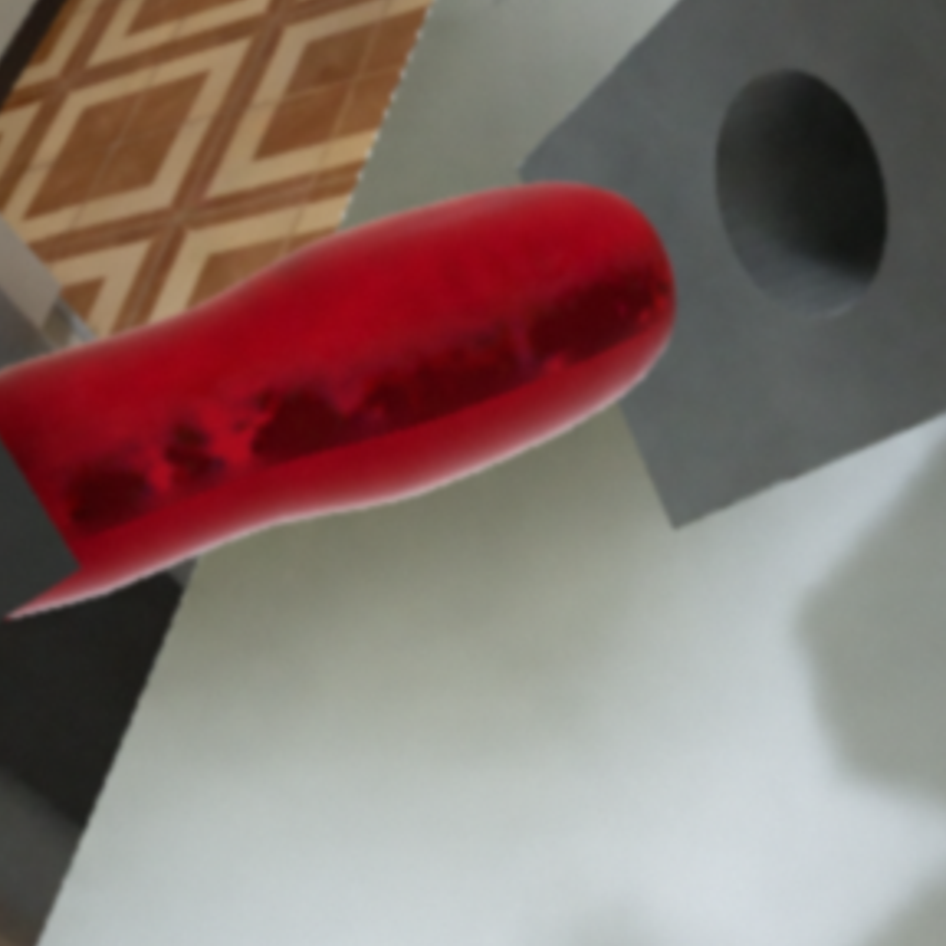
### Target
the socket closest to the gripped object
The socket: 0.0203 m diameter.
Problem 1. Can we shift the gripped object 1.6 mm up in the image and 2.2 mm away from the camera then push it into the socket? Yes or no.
No. That move goes the wrong way. Shift the gripped object 1.6 mm up in the image and 2.2 mm toward the camera. Then slide it straight in.
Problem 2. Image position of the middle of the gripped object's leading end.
(641, 270)
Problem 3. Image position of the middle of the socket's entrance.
(796, 197)
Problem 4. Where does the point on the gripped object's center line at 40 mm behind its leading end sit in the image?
(180, 436)
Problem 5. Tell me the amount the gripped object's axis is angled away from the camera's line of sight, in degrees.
56°
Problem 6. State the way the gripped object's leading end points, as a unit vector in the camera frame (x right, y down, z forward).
[0.83, -0.37, 0.41]
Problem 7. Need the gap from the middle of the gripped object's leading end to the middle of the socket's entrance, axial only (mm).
15.2 mm
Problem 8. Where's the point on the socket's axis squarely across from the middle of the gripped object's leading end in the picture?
(650, 245)
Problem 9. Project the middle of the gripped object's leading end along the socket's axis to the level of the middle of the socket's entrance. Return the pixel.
(784, 221)
